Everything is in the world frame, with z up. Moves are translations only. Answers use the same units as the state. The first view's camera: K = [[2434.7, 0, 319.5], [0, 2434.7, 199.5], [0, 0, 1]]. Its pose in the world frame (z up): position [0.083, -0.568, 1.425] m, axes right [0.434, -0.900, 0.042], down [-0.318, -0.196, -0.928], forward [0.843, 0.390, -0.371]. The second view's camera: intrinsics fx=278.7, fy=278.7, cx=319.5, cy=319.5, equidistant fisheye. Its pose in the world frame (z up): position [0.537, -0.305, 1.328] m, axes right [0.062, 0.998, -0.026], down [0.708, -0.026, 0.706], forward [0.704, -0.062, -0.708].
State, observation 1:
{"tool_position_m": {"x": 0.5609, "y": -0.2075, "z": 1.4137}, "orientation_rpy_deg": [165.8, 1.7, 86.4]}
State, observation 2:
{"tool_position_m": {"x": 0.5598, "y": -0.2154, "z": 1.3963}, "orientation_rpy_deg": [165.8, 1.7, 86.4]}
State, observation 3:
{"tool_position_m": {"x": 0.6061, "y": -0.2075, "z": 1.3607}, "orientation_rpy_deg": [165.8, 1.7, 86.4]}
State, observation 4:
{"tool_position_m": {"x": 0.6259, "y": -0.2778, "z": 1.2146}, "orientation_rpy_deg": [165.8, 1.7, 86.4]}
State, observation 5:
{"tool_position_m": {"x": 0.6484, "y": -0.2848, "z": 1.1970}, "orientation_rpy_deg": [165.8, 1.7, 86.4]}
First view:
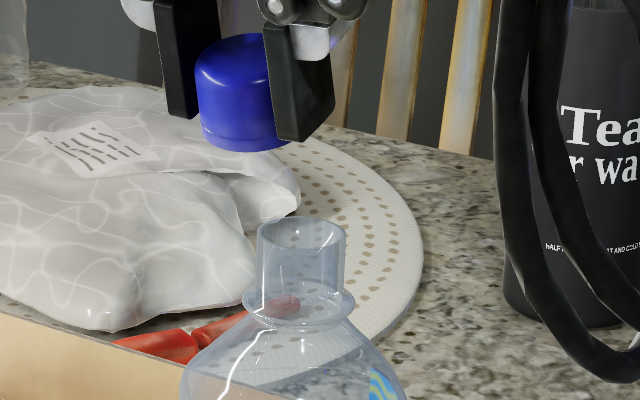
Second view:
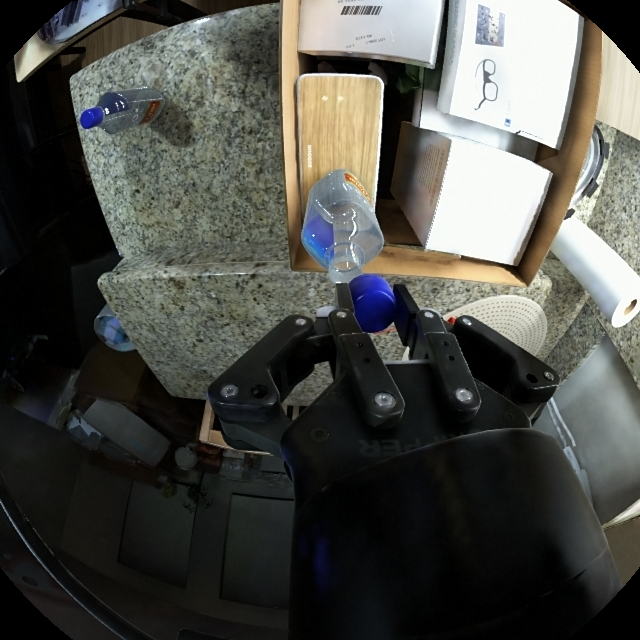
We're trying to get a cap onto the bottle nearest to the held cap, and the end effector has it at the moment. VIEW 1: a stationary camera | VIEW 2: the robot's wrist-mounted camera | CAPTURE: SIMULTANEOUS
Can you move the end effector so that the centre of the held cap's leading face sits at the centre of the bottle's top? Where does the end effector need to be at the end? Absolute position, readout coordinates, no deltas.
{"x": 0.6544, "y": -0.2972, "z": 1.1649}
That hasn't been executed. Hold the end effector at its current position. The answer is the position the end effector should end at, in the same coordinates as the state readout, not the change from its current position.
{"x": 0.6484, "y": -0.2848, "z": 1.1970}
